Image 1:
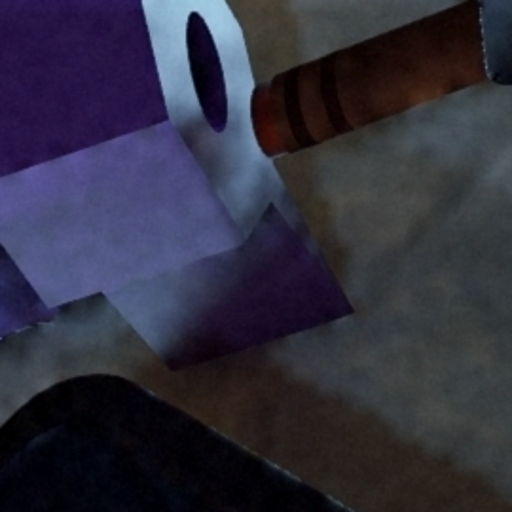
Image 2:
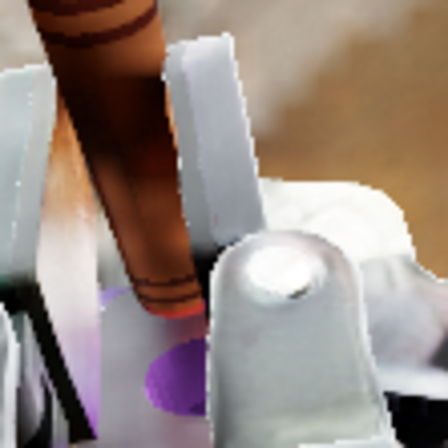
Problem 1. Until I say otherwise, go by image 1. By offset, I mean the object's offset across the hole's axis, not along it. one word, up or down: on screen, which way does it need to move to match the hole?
up
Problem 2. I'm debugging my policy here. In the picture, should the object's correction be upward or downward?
Upward
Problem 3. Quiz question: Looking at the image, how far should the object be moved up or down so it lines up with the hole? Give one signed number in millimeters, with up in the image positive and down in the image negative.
+8.0 mm
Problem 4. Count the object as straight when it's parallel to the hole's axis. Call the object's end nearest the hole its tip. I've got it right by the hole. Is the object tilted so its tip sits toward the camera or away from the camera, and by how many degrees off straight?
Tip away from the camera, 3.0°
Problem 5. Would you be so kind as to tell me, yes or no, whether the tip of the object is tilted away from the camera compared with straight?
Yes
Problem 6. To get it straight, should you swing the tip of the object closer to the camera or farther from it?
closer
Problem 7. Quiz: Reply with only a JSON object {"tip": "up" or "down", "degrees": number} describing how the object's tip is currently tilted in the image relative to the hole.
{"tip": "down", "degrees": 2.1}
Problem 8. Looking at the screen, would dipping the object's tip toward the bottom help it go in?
No
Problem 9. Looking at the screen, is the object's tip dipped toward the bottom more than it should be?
Yes
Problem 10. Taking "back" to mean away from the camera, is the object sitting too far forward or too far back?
too far back
